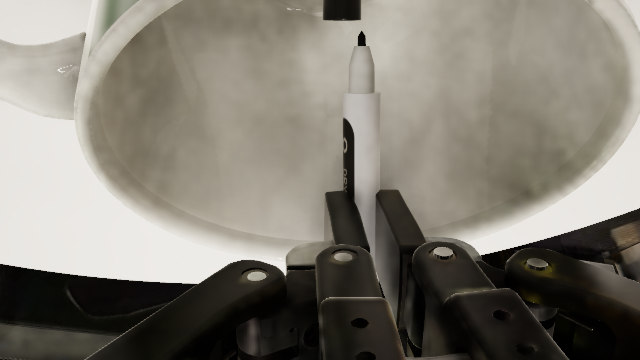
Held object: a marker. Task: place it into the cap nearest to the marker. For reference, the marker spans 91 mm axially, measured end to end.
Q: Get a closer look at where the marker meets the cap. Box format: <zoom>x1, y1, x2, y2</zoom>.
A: <zoom>280, 0, 440, 160</zoom>
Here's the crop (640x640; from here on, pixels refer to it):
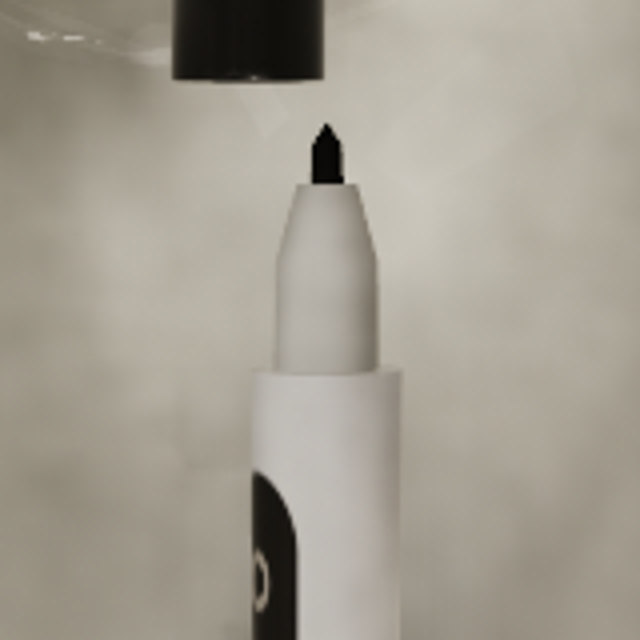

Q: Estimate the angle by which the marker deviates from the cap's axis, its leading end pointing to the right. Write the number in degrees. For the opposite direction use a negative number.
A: -1
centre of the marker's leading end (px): [327, 121]
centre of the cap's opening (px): [247, 82]
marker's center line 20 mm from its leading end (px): [326, 429]
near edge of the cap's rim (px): [247, 81]
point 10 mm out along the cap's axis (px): [247, 236]
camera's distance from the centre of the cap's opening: 17.0 cm
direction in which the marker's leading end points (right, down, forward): [-0.01, -0.98, -0.22]
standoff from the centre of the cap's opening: 2.5 mm
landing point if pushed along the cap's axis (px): [327, 81]
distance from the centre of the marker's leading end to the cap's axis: 6.1 mm
